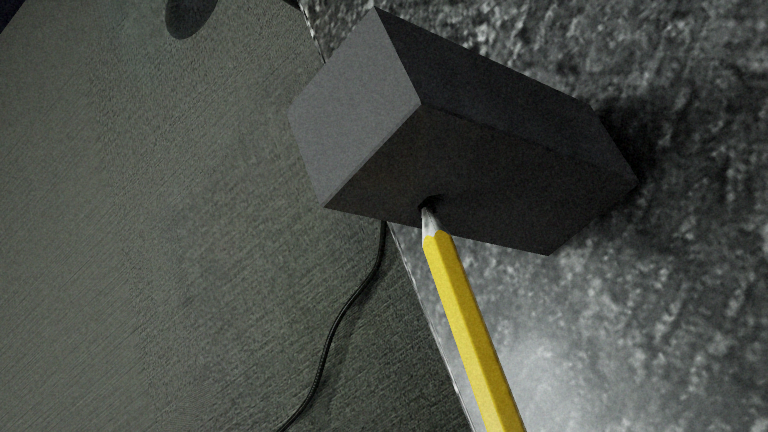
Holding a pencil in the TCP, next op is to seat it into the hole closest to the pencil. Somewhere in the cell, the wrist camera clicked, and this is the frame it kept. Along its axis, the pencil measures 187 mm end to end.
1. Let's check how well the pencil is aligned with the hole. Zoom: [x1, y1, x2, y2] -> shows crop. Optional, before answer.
[360, 150, 520, 310]
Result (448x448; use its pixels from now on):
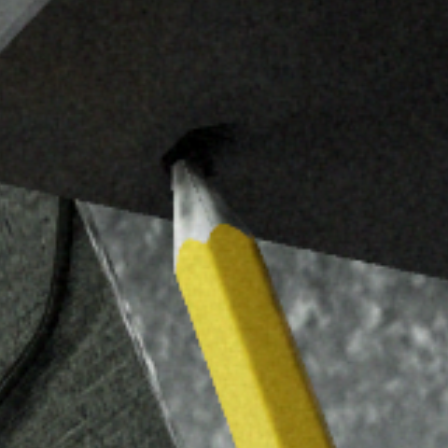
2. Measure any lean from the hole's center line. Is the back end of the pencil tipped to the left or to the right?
left
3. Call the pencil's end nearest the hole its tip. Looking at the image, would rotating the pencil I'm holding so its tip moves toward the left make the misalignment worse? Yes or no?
No
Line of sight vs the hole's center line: 59 degrees
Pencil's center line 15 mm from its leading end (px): (231,298)
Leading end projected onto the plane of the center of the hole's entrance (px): (177,152)
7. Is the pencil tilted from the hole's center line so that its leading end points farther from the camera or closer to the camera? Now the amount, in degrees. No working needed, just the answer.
8 degrees farther
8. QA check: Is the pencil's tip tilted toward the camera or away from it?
The tip is tilted 8° away from the camera.
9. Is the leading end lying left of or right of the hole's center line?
Left
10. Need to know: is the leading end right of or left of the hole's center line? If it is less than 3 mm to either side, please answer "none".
none
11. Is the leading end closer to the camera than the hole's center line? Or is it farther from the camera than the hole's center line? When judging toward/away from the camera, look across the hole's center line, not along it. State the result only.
Closer
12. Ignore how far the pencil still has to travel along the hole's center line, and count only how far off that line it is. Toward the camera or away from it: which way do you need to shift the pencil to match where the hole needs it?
Away
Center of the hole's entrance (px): (204,152)
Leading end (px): (182,163)
